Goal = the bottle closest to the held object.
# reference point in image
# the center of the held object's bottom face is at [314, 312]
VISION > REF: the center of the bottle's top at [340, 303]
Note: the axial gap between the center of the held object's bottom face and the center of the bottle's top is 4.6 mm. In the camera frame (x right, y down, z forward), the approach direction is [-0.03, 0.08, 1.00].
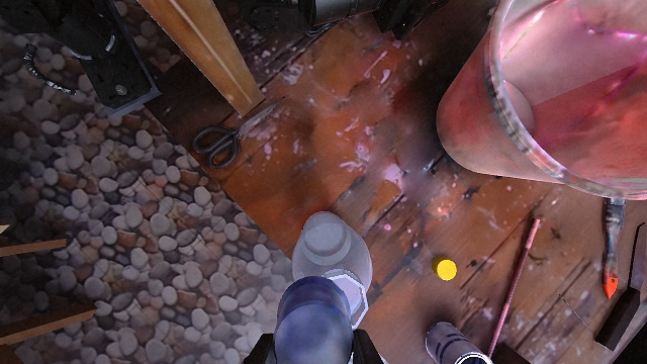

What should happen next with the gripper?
Shift the held object 12.8 mm right. Then slide it straight on.
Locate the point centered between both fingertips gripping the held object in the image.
[314, 341]
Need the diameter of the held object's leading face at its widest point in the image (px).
74
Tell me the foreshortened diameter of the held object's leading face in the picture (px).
71
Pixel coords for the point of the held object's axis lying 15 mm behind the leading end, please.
[313, 334]
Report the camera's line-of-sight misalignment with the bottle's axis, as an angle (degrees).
26
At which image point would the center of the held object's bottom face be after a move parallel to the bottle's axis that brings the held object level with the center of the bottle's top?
[314, 307]
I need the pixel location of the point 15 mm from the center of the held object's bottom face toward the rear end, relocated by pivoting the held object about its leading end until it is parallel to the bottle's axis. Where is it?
[313, 333]
